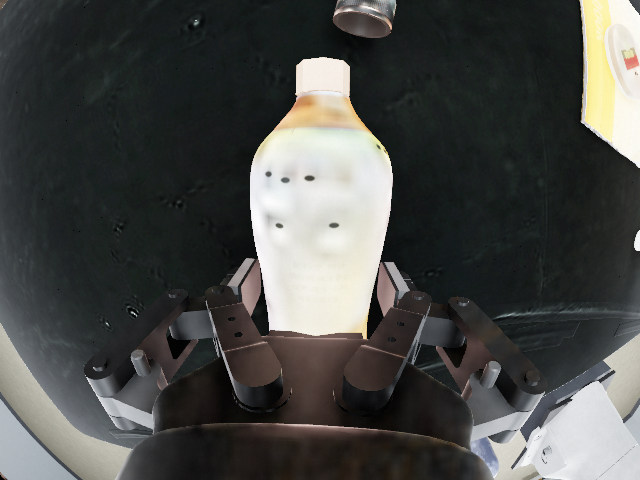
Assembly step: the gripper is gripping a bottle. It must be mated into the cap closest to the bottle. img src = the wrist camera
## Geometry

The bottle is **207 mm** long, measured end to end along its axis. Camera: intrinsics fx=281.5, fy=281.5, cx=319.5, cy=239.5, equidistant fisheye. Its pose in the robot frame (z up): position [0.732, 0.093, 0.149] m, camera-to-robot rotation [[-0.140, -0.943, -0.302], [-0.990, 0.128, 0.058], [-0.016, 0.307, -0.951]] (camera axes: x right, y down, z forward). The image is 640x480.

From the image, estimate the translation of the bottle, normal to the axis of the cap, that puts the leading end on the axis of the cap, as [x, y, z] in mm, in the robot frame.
[-4.7, -13.0, -8.7]
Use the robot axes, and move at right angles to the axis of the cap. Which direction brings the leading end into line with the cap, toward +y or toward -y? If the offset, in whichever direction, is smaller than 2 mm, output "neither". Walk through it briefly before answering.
Move to the right ≈ 14.0 mm, along [-0.35, -0.94, -0.02]
Move away from the viewer ≈ 8.4 mm, along [0.02, 0.02, -1.00]
y: 14.0 × -0.94 + 8.4 × 0.02 = -13.0 mm
=> -y
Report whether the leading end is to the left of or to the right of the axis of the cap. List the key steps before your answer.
Leading end at [323, 65], cap at [361, 25]
Gap along the axis ≈ 30.9 mm
Pushed straight in, it lands at [336, 12]
Its miss has a component of 27.8 px to the left
Scale that way ≈ 1.98 px/mm
Offset = 27.8 / 1.98 = 14.0 mm
=> Left
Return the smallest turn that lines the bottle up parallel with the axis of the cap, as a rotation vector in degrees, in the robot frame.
[0, -1, -11]
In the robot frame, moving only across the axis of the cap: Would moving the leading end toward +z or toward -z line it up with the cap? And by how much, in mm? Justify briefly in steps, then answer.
Move to the right ≈ 14.0 mm, along [-0.35, -0.94, -0.02]
Move away from the viewer ≈ 8.4 mm, along [0.02, 0.02, -1.00]
z: 14.0 × -0.02 + 8.4 × -1.0 = -8.7 mm
=> -z, 8.7 mm
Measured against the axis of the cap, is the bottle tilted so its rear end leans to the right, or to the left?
Right
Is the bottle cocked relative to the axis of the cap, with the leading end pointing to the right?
No
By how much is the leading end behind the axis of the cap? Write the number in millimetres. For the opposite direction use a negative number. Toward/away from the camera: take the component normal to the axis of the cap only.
-8.4
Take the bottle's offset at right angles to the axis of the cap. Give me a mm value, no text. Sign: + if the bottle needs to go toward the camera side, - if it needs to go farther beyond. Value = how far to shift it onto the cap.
-8.4
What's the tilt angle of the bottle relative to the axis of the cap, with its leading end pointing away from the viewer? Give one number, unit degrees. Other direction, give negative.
1
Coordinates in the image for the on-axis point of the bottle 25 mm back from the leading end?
[322, 114]
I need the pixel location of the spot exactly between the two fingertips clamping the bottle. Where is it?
[319, 276]
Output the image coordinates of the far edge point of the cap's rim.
[358, 34]
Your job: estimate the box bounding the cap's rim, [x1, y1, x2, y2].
[337, 13, 386, 36]
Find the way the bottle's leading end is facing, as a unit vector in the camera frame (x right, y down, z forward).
[0.02, -0.95, -0.31]
